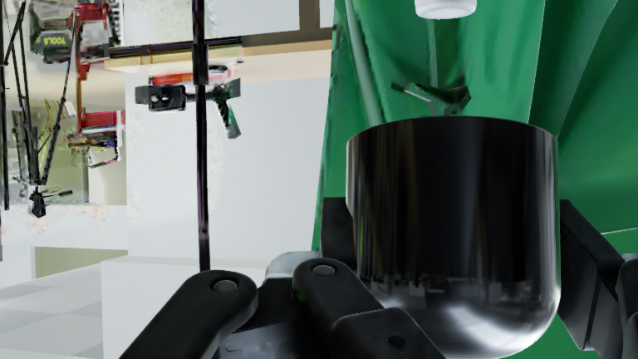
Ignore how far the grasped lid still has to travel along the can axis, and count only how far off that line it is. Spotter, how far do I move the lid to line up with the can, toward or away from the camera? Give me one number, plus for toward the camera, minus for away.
-3 mm

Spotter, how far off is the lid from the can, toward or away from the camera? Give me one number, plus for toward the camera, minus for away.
+3 mm

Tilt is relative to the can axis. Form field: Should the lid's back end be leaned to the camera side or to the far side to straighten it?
The back end should be leaned 15° to the far side.

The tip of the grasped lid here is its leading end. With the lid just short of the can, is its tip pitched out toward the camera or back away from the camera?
Back away from the camera
